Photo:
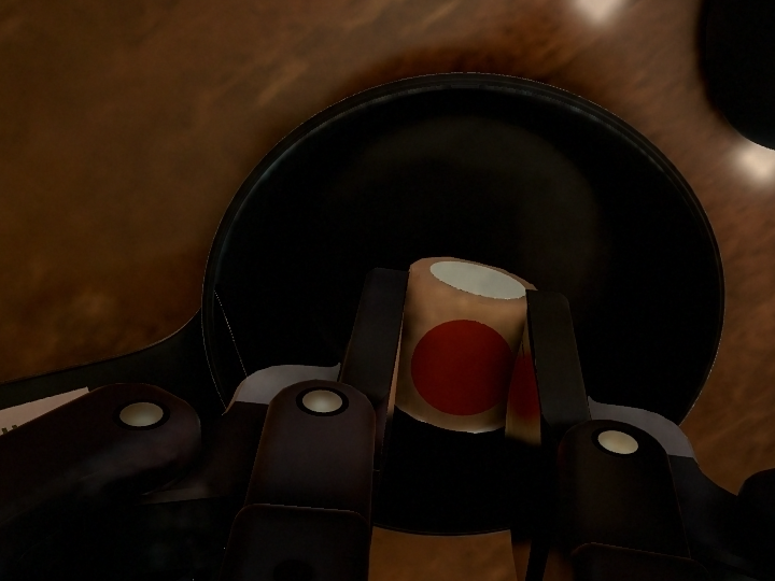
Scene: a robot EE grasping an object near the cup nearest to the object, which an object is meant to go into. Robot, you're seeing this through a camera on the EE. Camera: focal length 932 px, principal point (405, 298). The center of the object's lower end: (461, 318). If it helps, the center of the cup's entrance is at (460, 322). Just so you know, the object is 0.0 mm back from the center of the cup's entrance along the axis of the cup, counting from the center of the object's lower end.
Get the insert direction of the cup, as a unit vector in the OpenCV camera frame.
[0.04, -0.32, 0.95]

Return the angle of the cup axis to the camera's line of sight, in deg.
20°

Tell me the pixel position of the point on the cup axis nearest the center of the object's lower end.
(460, 322)

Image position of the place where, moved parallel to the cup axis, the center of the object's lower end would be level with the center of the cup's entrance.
(461, 318)

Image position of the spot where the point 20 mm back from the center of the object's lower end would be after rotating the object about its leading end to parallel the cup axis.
(463, 365)

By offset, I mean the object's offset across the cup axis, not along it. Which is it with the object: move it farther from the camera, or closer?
Move it farther from the camera, 1 mm.

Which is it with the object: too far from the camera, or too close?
Too close to the camera, 1 mm.

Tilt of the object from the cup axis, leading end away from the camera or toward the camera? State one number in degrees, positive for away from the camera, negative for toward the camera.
0
